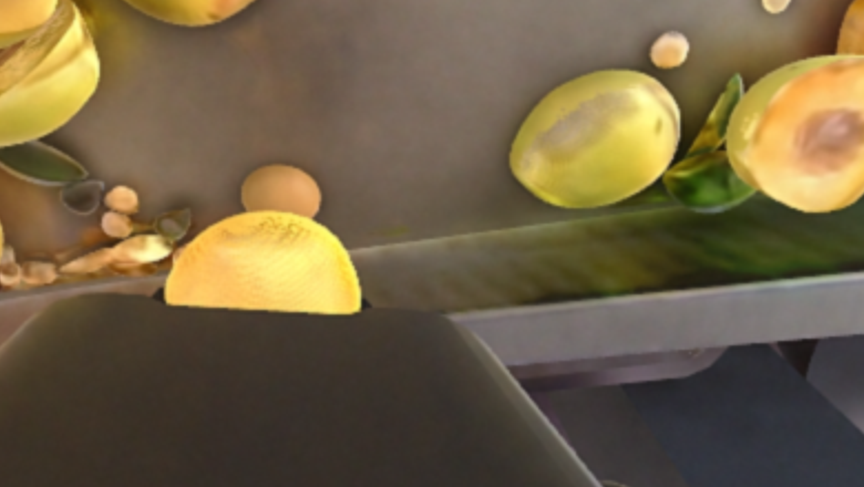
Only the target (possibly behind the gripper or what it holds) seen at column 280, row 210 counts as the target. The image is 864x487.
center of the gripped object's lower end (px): [265, 309]
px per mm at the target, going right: 2.5
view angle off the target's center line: 30°
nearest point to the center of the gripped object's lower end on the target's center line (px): [274, 331]
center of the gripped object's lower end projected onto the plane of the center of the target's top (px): [274, 192]
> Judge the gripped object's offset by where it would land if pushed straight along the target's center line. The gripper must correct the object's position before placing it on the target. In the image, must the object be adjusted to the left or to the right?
To the right
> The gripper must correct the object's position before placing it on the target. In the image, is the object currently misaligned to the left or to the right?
To the left
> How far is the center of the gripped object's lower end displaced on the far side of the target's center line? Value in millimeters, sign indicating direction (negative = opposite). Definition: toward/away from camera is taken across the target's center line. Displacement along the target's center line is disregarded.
-8
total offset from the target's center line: 8 mm
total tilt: 5°
